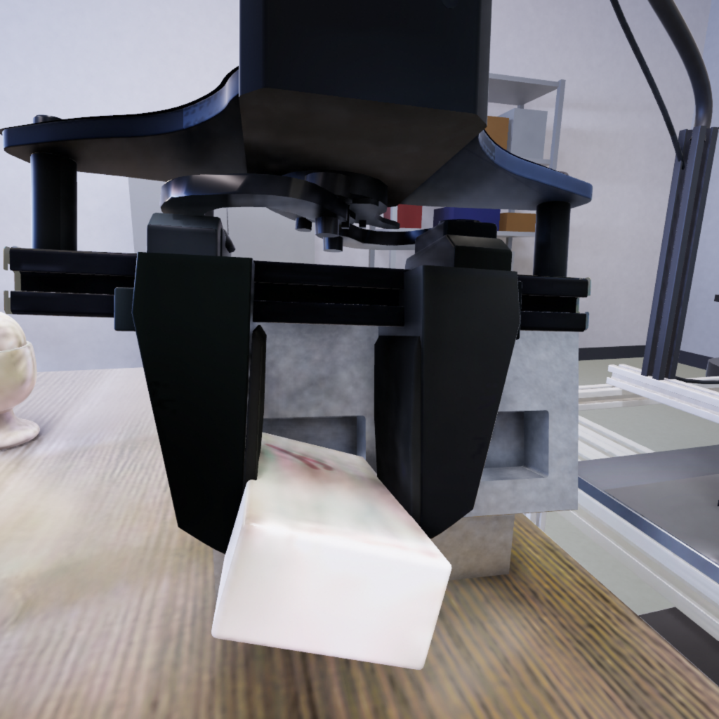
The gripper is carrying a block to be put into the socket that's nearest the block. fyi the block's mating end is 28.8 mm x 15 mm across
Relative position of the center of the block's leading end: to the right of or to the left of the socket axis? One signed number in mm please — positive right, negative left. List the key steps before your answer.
Leading end at [301, 472], socket at [302, 454]
Gap along the axis ≈ 2.2 mm
Pushed straight in, it lands at [301, 470]
Its miss has a component of 0.9 px left
Scale that way ≈ 3.96 px/mm
Offset = 0.9 / 3.96 = 0.2 mm
So: -0.2
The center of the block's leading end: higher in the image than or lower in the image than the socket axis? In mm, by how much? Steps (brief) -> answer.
Leading end at [301, 472], socket at [302, 454]
Gap along the axis ≈ 2.2 mm
Pushed straight in, it lands at [301, 470]
Its miss has a component of 15.7 px toward the bottom of the picture
Scale that way ≈ 3.92 px/mm
Offset = 15.7 / 3.92 = 4.0 mm
So: Lower, 4.0 mm
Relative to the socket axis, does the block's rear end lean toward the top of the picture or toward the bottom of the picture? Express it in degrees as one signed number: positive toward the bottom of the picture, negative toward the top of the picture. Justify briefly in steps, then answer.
Leading end at [301, 472]
50 mm back along its center line: [327, 566]
If it were straight, that would be at [321, 556]
The difference has a component of 10.2 px toward the bottom of the picture
At about 6.73 px/mm, that's 10.2 / 6.73 = 1.5 mm
Its rear end leans asin(1.5 / 50) = 2° that way, so its leading end points toward the top of the picture
So: 2
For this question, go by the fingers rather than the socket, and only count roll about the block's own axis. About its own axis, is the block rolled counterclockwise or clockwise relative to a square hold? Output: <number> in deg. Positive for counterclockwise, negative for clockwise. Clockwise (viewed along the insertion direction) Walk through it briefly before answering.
Across its leading end, its midline runs from [244, 458] to [356, 484]
Square in the fingers, that would run from [242, 473] to [358, 470]
So it's rolled about 15° clockwise
So: -15
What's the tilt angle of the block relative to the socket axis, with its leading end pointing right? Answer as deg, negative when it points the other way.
-1
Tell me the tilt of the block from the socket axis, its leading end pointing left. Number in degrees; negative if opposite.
1
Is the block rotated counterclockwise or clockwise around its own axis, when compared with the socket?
Clockwise
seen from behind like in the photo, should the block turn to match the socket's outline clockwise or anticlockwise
anticlockwise
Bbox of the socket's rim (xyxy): [235, 415, 365, 494]
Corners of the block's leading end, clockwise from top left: [253, 429], [364, 456], [348, 513], [236, 488]
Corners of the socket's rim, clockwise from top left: [235, 419], [365, 415], [365, 487], [236, 494]
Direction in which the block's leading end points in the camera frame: [-0.19, -0.05, 0.98]
